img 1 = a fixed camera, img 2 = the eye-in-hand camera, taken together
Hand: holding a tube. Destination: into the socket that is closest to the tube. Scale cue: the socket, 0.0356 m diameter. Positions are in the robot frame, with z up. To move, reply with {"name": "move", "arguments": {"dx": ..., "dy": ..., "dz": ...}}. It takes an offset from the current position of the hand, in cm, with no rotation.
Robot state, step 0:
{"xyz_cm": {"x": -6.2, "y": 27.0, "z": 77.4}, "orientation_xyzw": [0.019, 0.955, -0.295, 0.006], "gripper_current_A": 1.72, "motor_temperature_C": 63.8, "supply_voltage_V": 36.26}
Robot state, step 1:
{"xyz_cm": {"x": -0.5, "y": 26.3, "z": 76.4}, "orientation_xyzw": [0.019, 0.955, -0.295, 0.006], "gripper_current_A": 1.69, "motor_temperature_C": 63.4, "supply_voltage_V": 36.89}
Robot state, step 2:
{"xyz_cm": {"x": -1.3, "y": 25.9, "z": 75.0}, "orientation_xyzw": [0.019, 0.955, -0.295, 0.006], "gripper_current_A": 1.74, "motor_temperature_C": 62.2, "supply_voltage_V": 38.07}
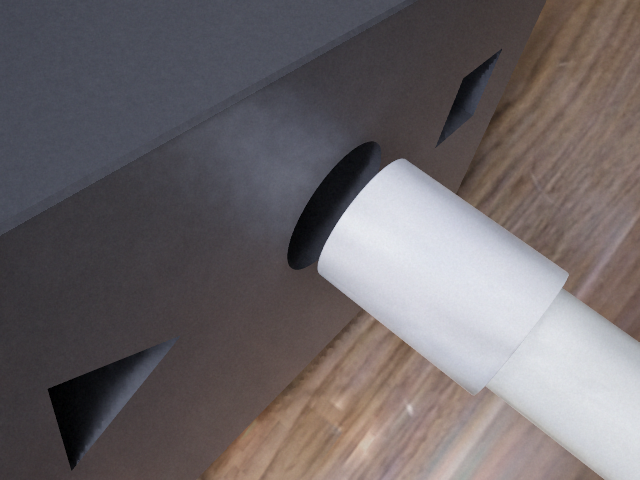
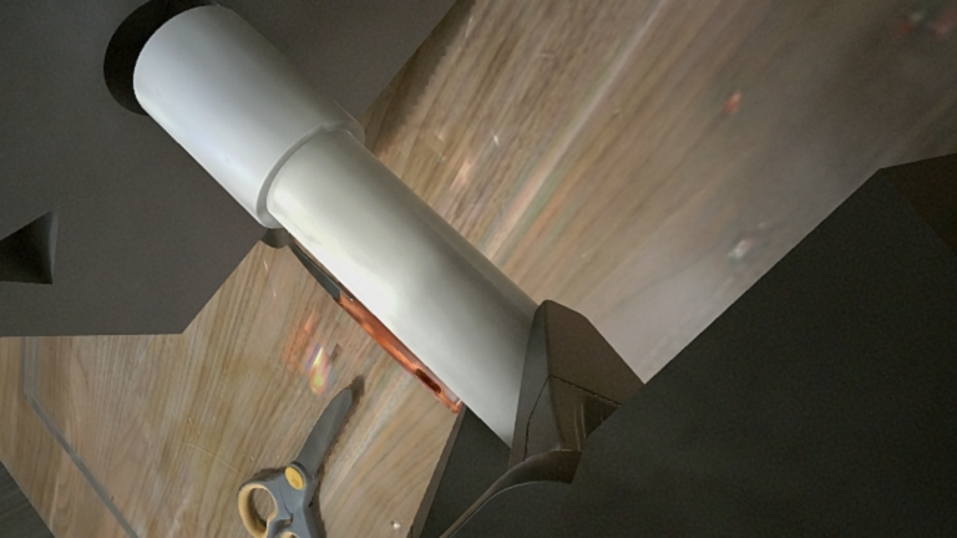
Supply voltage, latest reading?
38.07 V
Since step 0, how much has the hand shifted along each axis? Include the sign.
{"x": 4.9, "y": -1.1, "z": -2.4}
